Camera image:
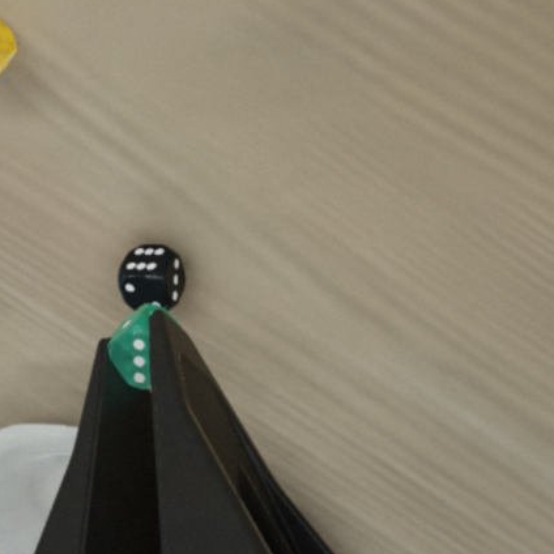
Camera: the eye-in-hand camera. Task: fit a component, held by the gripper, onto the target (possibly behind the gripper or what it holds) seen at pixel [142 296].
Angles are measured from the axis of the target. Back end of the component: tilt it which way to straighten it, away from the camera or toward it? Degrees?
Away from the camera, 20°
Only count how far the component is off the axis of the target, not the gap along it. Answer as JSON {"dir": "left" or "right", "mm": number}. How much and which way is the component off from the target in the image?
{"dir": "right", "mm": 6.3}
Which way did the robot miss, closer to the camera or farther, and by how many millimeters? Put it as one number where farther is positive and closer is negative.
-3.6 mm
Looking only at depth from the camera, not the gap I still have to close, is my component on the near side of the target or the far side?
It's on the near side.
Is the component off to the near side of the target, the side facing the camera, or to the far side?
near
